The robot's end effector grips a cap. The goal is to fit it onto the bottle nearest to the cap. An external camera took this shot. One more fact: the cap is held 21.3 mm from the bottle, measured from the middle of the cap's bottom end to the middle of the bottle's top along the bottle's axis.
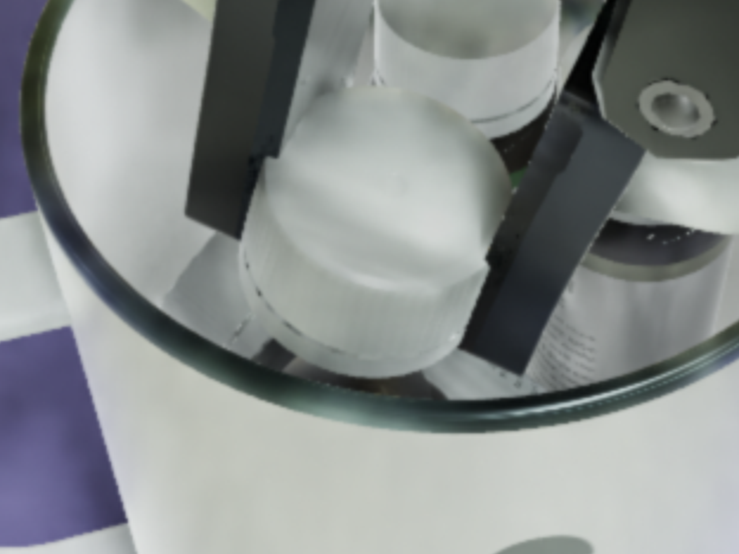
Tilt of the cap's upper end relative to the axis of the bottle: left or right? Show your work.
Leading end at [361, 272]
10 mm back along its center line: [383, 207]
If it were straight, that would be at [356, 197]
The difference has a component of 26.2 px right
At about 12.06 px/mm, that's 26.2 / 12.06 = 2.2 mm
Its upper end leans asin(2.2 / 10) = 13° that way, so its leading end points left
=> Right
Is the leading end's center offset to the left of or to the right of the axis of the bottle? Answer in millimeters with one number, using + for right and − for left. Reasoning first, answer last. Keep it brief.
Leading end at [361, 272], bottle at [350, 404]
Gap along the axis ≈ 21.3 mm
Pushed straight on, it lands at [368, 406]
Its miss has a component of 18.1 px right
Scale that way ≈ 10.26 px/mm
Offset = 18.1 / 10.26 = 1.8 mm
=> 1.8
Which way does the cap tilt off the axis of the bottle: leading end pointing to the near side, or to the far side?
Far side
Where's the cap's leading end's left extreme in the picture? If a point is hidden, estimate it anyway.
[237, 265]
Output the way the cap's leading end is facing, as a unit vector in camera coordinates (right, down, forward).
[-0.24, 0.57, 0.79]
